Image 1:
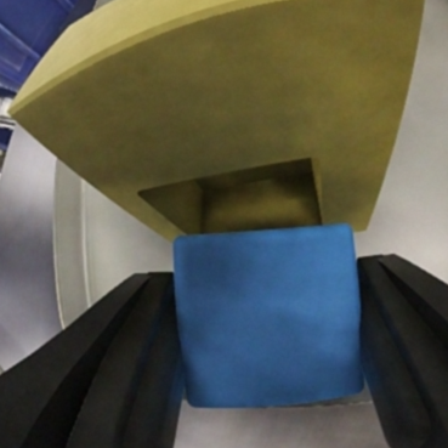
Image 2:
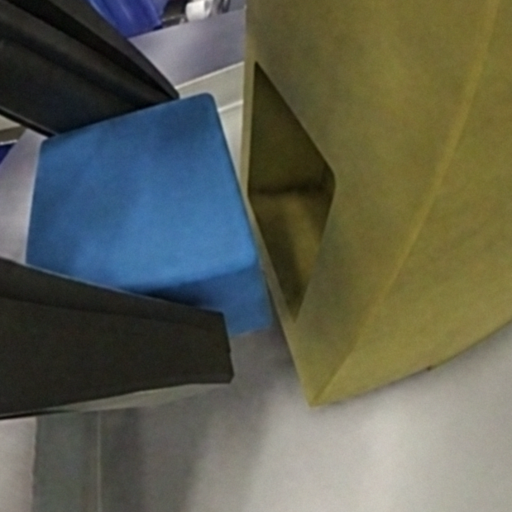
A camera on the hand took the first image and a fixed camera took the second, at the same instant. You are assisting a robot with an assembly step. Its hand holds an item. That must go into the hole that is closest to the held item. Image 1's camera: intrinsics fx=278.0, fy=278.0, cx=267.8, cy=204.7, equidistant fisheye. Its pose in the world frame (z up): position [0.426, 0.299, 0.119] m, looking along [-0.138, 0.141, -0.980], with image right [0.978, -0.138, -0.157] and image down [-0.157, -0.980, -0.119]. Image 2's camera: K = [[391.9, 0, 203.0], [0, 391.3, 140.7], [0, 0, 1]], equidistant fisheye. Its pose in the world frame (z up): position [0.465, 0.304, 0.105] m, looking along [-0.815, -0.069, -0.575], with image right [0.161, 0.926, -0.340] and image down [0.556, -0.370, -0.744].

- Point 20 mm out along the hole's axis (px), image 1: (247, 287)

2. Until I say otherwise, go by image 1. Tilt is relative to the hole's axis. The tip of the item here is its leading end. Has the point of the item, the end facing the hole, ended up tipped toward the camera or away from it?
Toward the camera

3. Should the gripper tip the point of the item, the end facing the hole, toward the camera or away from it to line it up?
Away from it

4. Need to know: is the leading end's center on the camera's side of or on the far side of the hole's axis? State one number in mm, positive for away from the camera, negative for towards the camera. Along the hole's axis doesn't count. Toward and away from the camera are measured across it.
0
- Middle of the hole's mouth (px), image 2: (276, 189)
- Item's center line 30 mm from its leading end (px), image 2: (102, 249)
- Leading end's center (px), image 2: (245, 214)
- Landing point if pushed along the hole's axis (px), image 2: (282, 208)
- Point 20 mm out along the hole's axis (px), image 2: (179, 202)

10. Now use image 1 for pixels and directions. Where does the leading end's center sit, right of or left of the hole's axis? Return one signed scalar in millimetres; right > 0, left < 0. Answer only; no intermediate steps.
+5

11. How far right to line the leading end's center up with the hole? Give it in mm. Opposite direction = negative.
-5
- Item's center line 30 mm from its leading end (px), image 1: (271, 353)
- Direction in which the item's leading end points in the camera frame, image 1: [-0.08, -0.97, 0.24]

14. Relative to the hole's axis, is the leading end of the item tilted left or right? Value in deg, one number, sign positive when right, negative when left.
-0.5

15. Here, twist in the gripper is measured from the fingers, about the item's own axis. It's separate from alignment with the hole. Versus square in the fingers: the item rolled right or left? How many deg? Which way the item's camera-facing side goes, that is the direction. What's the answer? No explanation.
Right, 1.3 degrees
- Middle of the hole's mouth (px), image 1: (243, 213)

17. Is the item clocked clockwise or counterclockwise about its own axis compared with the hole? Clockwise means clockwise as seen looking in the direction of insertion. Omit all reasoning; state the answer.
Clockwise
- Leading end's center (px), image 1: (262, 239)
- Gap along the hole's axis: 8 mm
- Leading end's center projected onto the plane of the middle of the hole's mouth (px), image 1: (260, 213)
